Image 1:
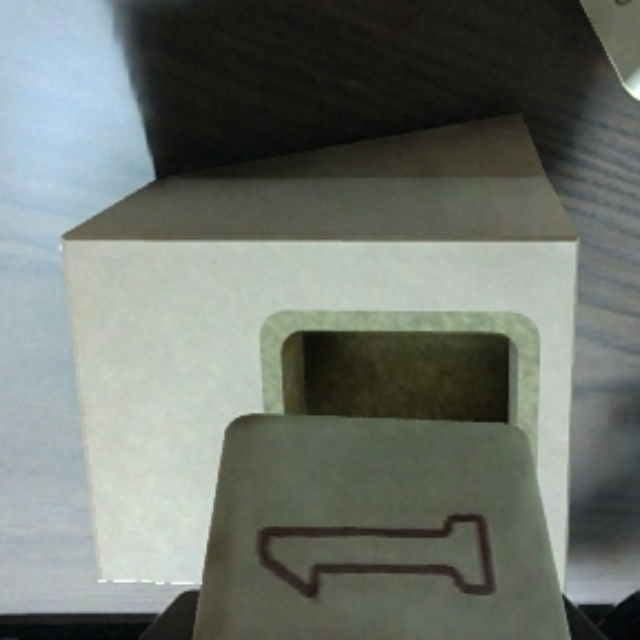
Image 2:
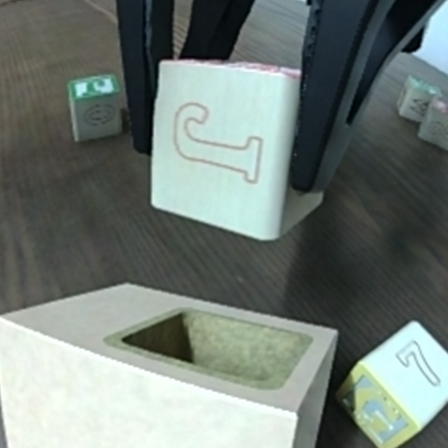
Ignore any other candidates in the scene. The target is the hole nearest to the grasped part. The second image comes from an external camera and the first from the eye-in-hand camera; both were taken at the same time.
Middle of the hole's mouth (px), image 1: (399,440)
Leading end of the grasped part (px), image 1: (369,515)
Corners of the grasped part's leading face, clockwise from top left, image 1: (223,409), (534,421), (489,603), (229,594)
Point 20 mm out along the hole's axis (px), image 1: (389,519)
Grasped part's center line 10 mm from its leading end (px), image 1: (371,601)
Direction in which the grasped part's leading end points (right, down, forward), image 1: [-0.01, -0.58, 0.81]
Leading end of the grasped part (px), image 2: (241,201)
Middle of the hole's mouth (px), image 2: (217,339)
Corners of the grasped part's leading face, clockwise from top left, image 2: (145,205), (219,173), (324,201), (273,245)
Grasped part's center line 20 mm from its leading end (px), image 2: (251,114)
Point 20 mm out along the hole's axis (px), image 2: (229,249)
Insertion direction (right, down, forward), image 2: [-0.16, 0.97, 0.19]
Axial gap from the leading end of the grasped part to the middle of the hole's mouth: 30.2 mm
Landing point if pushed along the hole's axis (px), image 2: (223,330)
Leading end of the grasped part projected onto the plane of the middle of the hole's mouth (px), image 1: (388,396)
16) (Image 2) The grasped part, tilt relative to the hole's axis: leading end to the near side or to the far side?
Far side
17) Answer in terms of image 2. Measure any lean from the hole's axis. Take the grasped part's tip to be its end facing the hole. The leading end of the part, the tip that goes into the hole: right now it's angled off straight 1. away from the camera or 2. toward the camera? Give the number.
1
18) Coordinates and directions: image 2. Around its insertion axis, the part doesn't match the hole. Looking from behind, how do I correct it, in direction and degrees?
Counter-clockwise by 6.0°
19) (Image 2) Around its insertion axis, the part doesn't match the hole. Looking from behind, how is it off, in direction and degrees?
Clockwise by 6.0°
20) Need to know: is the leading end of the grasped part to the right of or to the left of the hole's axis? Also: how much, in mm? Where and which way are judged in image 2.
Right, 1.1 mm
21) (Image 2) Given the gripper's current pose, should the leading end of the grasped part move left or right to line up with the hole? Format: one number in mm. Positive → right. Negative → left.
-1.1
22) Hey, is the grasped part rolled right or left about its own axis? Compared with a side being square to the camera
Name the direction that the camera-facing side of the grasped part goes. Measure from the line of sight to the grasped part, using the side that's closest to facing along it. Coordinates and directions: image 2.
Left
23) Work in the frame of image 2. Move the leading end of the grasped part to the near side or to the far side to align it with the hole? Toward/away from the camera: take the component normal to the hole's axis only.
Near side
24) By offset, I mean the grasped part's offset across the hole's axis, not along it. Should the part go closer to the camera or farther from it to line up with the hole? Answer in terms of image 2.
Closer
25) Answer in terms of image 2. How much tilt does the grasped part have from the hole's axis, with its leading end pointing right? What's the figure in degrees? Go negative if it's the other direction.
2.6
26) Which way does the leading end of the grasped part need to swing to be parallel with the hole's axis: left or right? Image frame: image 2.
Left
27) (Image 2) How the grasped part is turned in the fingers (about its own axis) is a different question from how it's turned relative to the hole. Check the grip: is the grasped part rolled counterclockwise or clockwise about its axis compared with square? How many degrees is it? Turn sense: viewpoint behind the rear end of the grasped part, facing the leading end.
Clockwise, 4.6°
